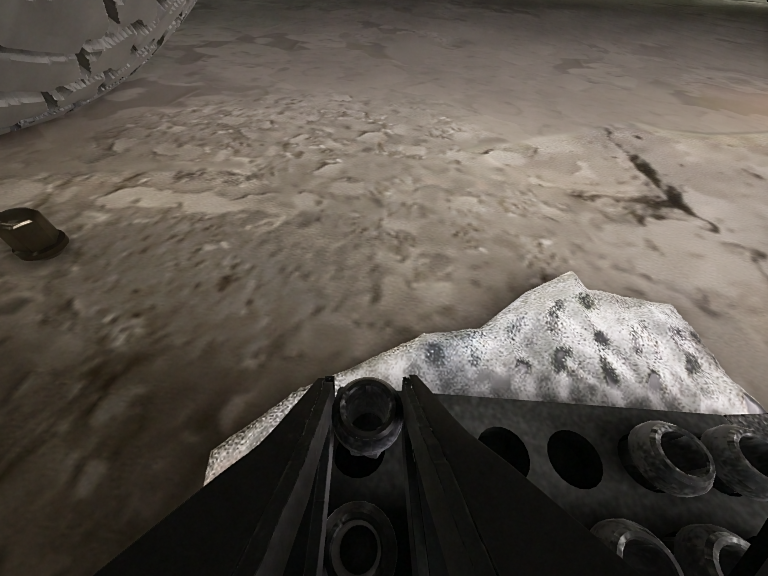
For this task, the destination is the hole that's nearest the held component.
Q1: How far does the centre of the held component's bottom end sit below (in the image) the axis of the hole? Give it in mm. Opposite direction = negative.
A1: -4
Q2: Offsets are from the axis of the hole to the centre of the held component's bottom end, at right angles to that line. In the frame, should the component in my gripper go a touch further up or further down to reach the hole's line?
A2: down
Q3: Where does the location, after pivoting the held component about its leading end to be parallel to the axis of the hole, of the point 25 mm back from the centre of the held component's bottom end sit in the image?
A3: [367, 409]
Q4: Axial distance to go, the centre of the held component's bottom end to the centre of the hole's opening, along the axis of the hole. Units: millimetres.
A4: Unclear when looking along the axis: probably 0 to 7 mm. A look from the side would settle it.
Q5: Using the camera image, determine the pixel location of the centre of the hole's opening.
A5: [358, 447]
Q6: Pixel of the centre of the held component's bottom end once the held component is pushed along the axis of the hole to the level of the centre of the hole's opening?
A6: [367, 434]
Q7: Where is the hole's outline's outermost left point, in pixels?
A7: [332, 447]
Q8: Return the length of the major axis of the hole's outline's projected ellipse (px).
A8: 58 px
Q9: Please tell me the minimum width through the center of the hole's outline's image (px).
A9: 53 px
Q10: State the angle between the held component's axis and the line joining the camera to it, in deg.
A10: 14°
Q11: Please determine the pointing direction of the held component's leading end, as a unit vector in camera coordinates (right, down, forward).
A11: [-0.05, 0.64, 0.76]
